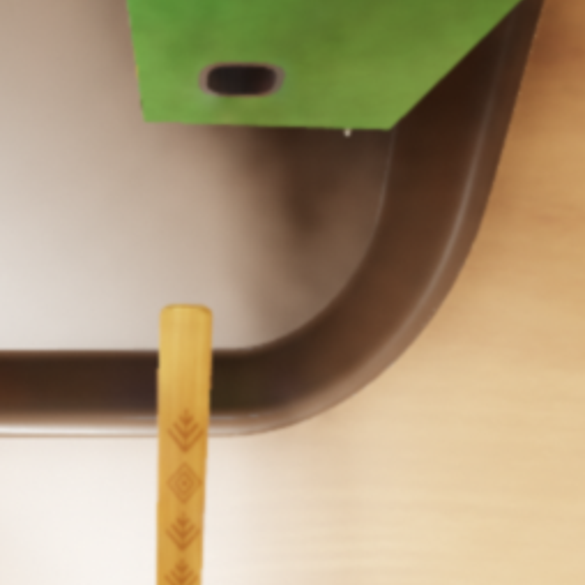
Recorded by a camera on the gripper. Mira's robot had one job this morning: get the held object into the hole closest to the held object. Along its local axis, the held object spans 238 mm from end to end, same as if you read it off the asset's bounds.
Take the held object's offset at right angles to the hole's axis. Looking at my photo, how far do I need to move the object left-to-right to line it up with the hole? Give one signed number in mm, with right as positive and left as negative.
+5.3 mm
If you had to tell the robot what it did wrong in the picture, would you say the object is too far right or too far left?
I'd say it's too far left.
